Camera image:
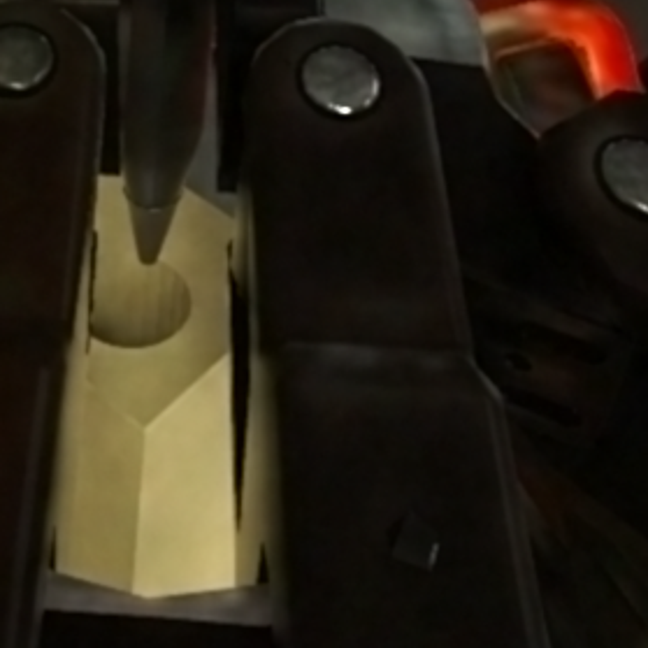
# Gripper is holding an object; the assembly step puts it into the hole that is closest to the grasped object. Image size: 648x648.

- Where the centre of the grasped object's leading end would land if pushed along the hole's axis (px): (146, 278)

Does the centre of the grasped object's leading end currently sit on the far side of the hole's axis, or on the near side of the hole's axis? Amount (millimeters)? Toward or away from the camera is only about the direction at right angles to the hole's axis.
3.1 mm to the far side

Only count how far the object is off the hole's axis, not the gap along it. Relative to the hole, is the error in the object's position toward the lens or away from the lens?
Away from the lens

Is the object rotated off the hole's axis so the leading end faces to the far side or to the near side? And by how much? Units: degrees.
0 degrees
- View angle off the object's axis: 46 degrees
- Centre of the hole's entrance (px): (128, 298)
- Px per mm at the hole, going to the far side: 6.9
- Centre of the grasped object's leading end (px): (147, 258)
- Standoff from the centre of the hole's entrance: 2.9 mm
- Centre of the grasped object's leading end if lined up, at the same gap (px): (130, 277)
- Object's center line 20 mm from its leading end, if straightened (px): (158, 113)
